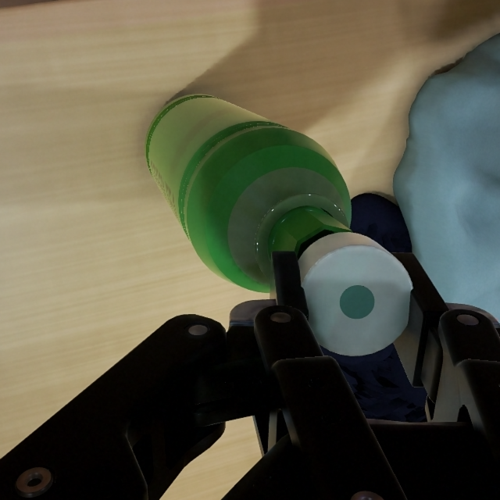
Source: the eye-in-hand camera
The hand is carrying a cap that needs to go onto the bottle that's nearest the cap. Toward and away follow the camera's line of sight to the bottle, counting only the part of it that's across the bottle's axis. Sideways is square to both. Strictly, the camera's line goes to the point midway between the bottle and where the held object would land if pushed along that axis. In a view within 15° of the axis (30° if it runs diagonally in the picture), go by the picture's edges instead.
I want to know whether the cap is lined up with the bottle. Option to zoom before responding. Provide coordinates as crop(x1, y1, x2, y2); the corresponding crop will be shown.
crop(220, 180, 420, 380)
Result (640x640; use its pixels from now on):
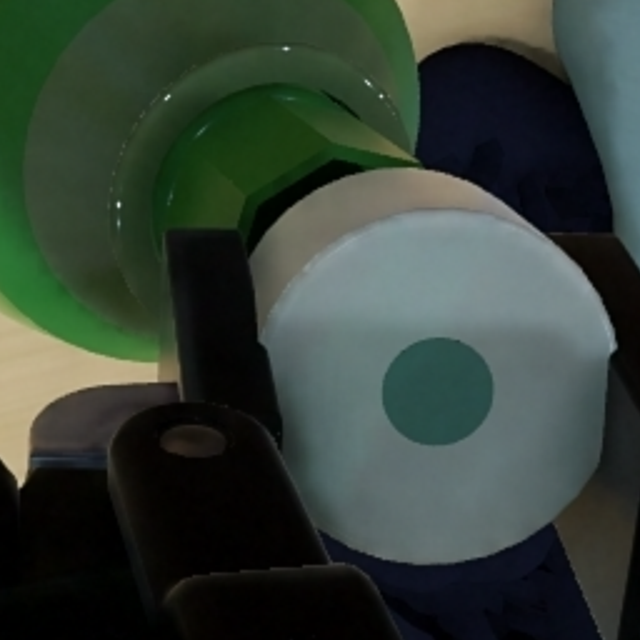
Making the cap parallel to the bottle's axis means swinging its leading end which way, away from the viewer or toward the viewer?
toward
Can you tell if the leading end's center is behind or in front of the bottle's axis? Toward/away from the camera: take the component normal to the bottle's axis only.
behind
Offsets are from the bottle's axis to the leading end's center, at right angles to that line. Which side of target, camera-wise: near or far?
Far.
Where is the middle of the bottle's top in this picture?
[338, 265]
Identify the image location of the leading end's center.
[393, 328]
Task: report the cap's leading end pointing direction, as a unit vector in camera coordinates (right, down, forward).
[-0.01, -0.19, 0.98]
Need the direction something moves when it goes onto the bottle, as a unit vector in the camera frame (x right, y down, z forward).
[-0.28, -0.33, 0.90]
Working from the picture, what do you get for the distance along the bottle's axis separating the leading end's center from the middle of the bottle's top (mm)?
10
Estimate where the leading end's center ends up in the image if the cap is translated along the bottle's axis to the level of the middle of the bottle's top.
[350, 289]
